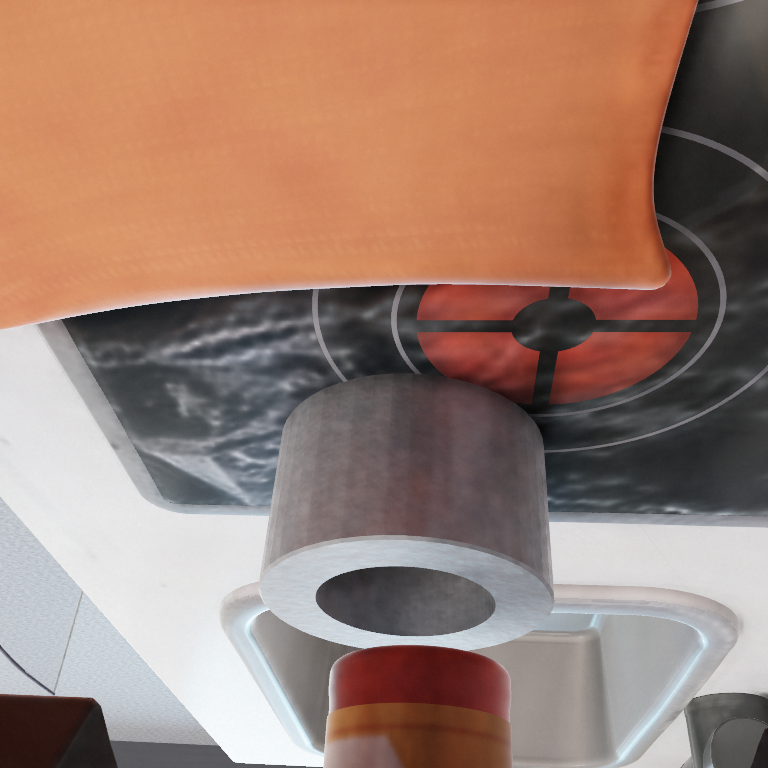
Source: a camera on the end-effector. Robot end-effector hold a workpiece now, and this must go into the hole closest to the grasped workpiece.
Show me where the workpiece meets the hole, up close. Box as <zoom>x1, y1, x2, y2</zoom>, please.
<zoom>190, 358, 600, 768</zoom>
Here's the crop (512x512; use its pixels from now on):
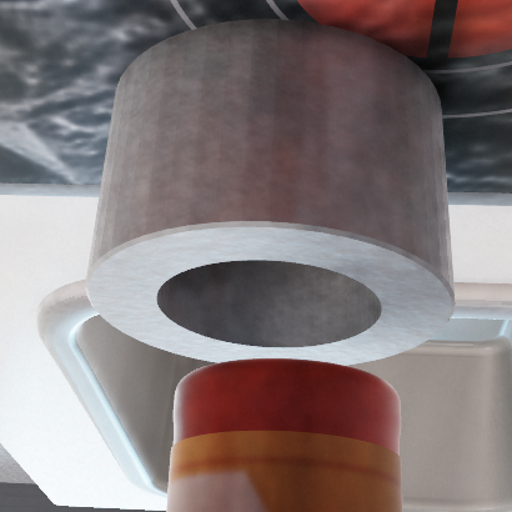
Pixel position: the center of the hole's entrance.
x=268, y=307
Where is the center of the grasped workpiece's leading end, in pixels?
x=287, y=385
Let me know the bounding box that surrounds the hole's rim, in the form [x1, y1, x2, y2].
[157, 260, 381, 347]
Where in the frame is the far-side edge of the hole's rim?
x=267, y=347
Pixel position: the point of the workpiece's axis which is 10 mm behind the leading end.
x=285, y=453
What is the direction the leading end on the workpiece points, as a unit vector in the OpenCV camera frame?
[0.05, -0.83, 0.56]
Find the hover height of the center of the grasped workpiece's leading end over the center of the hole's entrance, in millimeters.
13.7
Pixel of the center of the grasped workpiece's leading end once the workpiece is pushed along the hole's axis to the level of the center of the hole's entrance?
x=290, y=299
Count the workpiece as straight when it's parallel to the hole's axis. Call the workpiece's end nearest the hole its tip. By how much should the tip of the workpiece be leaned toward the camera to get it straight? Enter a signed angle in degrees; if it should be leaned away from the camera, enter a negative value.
-3°
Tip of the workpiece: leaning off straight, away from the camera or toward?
Toward
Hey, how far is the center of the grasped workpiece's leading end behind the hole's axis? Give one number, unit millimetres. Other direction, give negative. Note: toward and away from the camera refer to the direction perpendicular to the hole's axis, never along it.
-3.8
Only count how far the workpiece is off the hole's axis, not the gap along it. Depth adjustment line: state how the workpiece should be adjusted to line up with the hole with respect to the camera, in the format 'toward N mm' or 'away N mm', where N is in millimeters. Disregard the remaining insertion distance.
away 3.8 mm
